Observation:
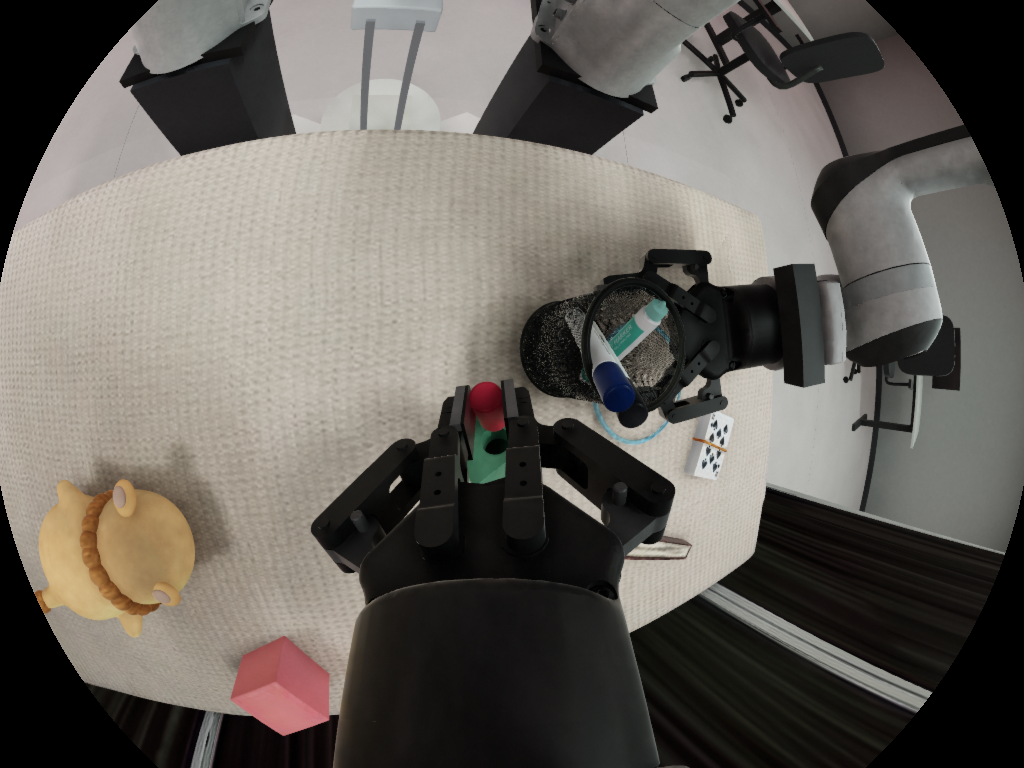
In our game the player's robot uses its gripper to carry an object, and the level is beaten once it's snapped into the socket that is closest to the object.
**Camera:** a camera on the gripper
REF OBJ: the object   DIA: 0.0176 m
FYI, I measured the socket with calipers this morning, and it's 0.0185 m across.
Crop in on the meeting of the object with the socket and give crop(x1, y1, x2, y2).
crop(430, 350, 550, 470)
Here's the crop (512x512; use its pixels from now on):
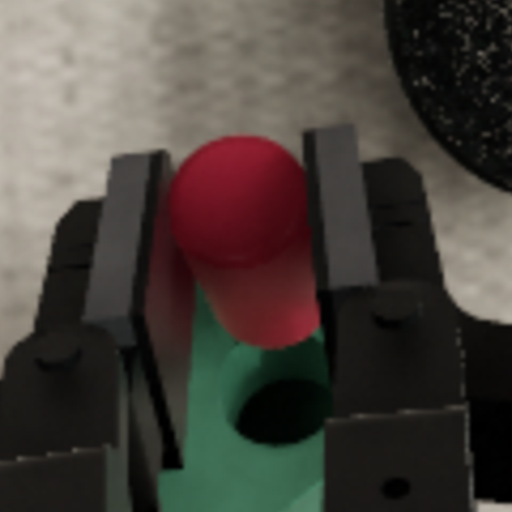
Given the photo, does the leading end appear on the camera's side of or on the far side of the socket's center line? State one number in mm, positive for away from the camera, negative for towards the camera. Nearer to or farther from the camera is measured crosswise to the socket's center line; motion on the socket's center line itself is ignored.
8.7
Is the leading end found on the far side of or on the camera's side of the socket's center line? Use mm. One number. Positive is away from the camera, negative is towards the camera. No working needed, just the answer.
8.7
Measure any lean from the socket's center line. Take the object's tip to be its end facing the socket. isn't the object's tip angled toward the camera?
no
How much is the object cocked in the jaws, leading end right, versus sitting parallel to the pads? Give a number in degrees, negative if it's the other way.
1
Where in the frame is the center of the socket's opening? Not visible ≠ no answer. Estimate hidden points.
(279, 386)
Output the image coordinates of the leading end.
(273, 292)
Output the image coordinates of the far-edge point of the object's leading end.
(258, 237)
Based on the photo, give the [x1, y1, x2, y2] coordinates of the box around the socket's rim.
[216, 327, 342, 446]
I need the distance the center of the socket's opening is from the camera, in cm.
22.5 cm
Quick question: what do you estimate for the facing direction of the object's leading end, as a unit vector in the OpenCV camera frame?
[0.09, 0.42, 0.90]
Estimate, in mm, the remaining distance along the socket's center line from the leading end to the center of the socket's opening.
13.4 mm
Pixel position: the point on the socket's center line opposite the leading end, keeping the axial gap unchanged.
(269, 352)
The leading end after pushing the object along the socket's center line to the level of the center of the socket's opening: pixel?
(283, 328)
